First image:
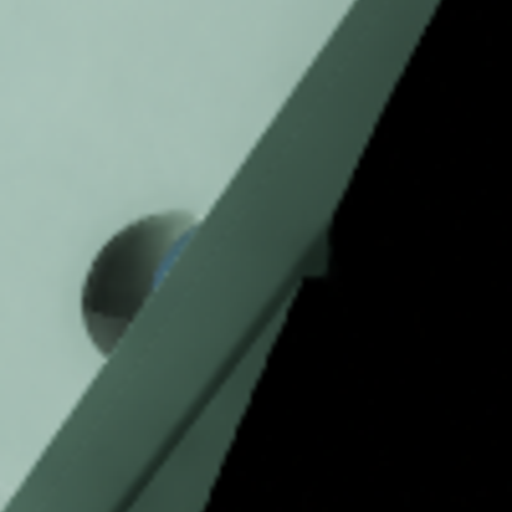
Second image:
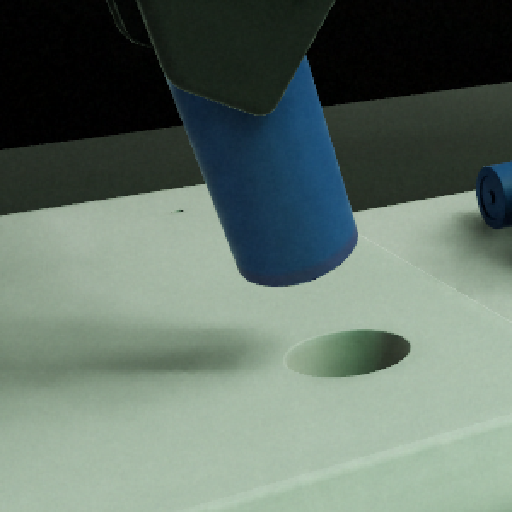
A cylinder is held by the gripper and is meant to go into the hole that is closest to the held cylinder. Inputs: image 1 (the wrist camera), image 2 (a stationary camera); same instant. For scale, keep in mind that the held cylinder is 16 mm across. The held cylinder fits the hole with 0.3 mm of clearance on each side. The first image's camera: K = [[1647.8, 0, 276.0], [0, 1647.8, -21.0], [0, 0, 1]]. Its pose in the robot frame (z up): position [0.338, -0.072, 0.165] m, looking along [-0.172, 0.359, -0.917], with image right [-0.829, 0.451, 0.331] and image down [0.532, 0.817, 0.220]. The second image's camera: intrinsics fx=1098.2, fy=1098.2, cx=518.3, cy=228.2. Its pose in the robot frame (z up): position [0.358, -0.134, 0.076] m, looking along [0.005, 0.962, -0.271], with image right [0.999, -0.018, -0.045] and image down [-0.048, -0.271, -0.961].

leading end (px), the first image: (238, 303)
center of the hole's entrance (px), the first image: (168, 294)
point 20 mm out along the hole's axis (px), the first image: (230, 385)
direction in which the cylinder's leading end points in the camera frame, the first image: [-0.27, 0.12, 0.96]
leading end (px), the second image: (298, 251)
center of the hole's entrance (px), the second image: (347, 351)
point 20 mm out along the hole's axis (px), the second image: (334, 210)
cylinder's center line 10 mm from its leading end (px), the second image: (277, 186)
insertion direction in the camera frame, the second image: [0.05, 0.96, 0.27]
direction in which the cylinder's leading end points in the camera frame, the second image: [0.16, 0.81, 0.56]
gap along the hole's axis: 15.8 mm
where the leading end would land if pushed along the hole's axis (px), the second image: (310, 364)
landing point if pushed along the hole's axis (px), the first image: (187, 238)
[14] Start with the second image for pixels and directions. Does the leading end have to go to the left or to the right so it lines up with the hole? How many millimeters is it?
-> 5.1 mm right
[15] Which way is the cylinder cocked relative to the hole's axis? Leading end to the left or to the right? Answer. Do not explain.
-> right
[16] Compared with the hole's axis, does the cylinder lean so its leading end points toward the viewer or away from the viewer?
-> away
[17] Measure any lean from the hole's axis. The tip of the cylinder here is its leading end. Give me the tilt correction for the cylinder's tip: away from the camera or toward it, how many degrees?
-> Toward the camera, 17°
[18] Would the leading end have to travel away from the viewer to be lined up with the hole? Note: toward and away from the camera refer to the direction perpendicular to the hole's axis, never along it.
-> yes
